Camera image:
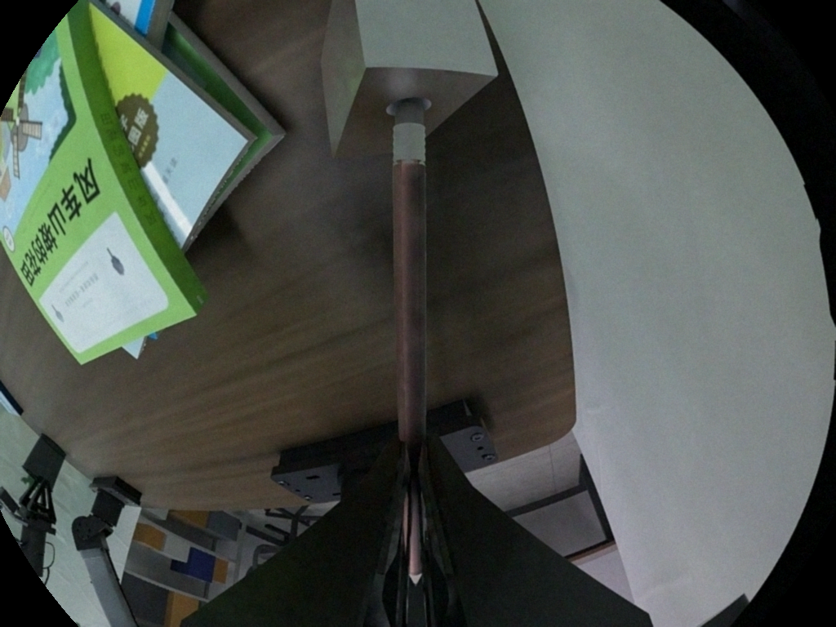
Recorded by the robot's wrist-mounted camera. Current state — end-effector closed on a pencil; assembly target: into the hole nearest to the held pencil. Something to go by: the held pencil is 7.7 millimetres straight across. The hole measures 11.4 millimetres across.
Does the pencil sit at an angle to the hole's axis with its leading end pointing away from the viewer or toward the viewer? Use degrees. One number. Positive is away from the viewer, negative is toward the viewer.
-1
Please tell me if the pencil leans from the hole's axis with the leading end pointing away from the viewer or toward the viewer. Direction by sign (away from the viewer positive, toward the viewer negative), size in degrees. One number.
-1
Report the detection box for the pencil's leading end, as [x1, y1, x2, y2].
[395, 100, 423, 111]
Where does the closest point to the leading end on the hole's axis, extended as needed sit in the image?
(409, 109)
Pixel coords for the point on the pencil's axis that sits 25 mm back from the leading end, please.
(409, 202)
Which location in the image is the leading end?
(409, 106)
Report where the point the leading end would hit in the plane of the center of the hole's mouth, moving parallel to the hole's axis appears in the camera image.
(408, 103)
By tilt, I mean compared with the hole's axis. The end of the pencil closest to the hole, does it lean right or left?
It leans right.
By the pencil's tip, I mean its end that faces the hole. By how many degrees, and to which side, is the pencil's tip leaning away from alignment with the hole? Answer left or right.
9 degrees, right
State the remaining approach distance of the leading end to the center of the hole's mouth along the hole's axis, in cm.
0.07 cm
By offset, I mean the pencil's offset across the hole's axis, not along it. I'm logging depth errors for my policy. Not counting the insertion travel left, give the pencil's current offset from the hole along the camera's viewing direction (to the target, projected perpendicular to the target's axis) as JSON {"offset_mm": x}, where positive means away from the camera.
{"offset_mm": -2.2}
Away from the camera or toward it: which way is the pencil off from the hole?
toward
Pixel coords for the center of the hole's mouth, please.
(408, 107)
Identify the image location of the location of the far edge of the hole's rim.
(410, 115)
